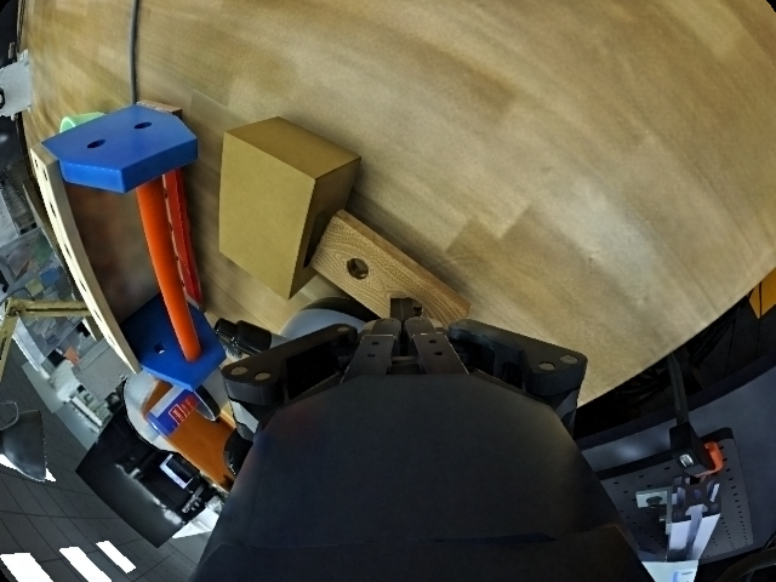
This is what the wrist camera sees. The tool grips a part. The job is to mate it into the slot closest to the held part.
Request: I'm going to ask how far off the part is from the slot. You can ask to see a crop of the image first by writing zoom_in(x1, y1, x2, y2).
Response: zoom_in(260, 130, 520, 390)
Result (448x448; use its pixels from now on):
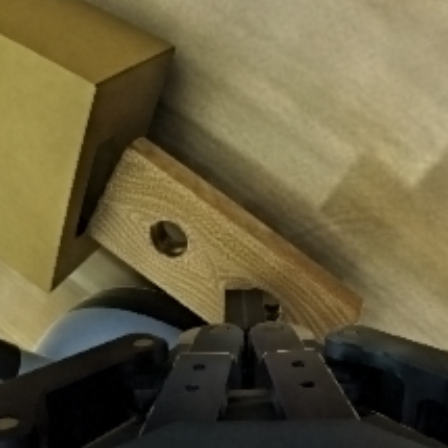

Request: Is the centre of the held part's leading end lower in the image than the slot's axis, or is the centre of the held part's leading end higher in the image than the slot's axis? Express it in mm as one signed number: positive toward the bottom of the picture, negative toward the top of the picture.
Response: -4.1

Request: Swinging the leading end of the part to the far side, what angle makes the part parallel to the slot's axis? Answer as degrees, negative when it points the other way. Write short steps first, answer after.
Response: If it were straight, the part would be seen about 71° from end-on
It's seen about 78° from end-on
Its rear end leans 78 - 71 = 7° to the far side, so its leading end points to the near side
So: 7

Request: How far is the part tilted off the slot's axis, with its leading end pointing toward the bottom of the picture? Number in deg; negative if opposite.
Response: -4
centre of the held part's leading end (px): [110, 184]
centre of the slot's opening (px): [94, 189]
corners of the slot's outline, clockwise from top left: [97, 145], [118, 132], [92, 225], [73, 241]
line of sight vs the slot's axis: 70°
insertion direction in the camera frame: [-0.84, -0.53, 0.08]
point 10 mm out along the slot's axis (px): [118, 204]
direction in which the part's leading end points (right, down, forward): [-0.81, -0.59, -0.05]
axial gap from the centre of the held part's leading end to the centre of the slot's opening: 2.8 mm
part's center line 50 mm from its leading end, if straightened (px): [238, 265]
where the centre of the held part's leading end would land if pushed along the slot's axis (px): [103, 180]
